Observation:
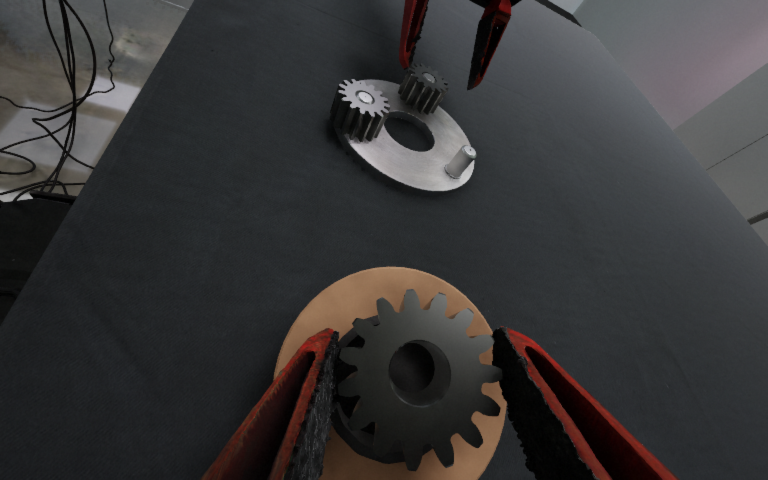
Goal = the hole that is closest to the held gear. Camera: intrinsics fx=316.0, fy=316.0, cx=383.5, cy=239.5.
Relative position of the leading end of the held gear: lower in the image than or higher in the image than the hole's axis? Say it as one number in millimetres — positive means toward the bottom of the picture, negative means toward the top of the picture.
-6.8
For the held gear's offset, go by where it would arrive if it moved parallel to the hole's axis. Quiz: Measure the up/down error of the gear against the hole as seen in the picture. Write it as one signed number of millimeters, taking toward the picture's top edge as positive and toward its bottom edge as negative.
+6.8 mm
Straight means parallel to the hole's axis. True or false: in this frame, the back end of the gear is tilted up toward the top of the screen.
True
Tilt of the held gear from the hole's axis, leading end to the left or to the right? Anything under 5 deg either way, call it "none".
Right
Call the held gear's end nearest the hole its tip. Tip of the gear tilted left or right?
Right
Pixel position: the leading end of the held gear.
(411, 366)
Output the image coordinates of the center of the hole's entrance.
(394, 383)
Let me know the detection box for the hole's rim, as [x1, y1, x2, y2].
[334, 320, 453, 451]
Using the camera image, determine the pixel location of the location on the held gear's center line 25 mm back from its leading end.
(419, 372)
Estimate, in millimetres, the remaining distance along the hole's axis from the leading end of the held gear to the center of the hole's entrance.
Unclear from nearly end-on: about 1 to 15 mm. A side view would help.
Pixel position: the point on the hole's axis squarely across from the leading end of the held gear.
(400, 389)
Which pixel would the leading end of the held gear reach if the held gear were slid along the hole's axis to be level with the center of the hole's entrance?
(404, 362)
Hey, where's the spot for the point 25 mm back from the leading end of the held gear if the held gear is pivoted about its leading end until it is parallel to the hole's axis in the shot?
(431, 379)
